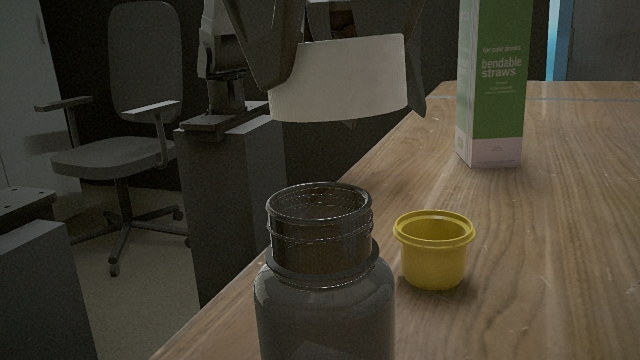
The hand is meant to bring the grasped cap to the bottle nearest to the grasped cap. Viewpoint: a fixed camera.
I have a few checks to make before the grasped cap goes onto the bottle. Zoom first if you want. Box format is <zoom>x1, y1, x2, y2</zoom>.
<zoom>210, 0, 530, 320</zoom>
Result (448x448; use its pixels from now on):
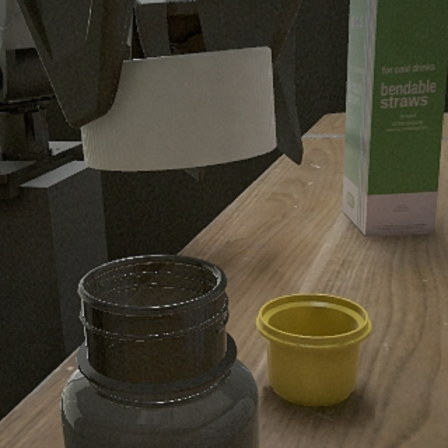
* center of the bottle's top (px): [152, 278]
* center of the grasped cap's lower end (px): [180, 153]
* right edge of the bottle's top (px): [227, 274]
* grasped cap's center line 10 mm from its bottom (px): [175, 101]
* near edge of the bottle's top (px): [152, 308]
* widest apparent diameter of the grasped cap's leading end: 192 px
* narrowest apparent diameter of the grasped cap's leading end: 26 px
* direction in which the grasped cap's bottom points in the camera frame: [0.10, 0.96, 0.27]
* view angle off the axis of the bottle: 69°
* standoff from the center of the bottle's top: 29 mm
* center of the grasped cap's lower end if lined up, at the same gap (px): [144, 146]
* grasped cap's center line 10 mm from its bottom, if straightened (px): [177, 102]
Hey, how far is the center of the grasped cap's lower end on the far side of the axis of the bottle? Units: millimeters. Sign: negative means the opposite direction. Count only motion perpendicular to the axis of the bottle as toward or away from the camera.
-9
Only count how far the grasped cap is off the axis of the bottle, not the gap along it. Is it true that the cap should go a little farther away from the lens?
Yes
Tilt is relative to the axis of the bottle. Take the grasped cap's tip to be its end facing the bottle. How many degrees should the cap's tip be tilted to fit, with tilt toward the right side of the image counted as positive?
-2°
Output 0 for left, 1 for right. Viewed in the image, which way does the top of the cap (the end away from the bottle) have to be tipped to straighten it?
1
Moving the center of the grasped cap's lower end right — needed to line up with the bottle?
no
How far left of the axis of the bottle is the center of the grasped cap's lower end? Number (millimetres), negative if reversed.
-7
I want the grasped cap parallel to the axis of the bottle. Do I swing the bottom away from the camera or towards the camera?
away
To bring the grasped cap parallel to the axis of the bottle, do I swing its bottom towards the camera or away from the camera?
away
